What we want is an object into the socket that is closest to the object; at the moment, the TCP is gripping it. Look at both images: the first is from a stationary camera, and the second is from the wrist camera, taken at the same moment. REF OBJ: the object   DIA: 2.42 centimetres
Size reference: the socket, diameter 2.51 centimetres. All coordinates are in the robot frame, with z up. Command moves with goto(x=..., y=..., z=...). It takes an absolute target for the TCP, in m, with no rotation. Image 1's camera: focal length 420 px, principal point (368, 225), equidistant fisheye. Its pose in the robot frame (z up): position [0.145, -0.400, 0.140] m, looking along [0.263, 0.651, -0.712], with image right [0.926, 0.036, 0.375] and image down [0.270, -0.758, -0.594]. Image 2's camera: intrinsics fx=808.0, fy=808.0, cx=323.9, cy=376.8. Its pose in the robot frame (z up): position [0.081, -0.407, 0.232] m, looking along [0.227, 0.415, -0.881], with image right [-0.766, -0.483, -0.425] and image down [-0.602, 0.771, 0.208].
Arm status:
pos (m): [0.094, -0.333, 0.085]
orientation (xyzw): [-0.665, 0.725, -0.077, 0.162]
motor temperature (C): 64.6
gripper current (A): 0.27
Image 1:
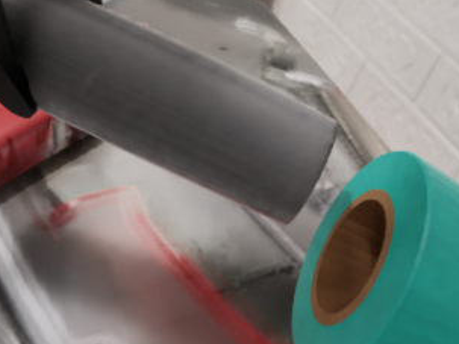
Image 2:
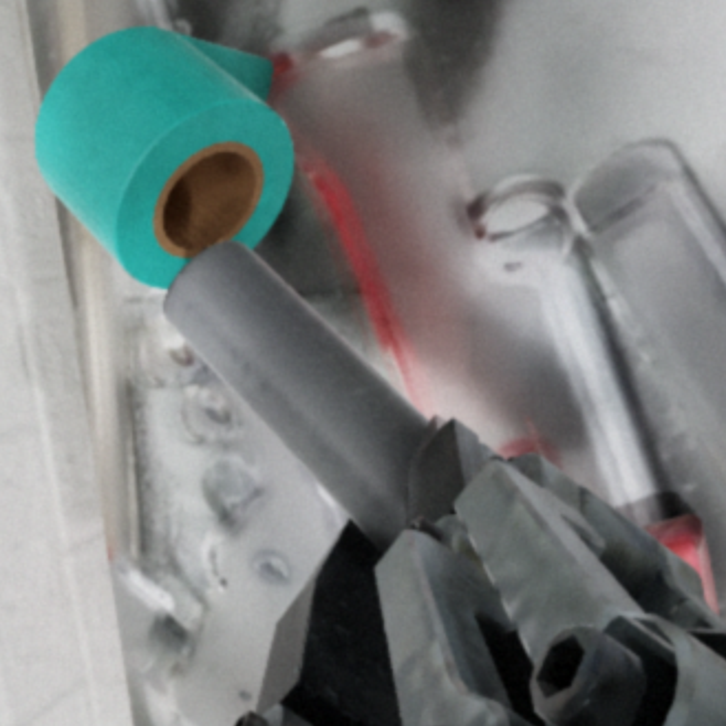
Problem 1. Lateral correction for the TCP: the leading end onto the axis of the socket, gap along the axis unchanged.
goto(x=0.093, y=-0.347, z=0.082)

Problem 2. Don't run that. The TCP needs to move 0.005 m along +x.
goto(x=0.099, y=-0.333, z=0.085)
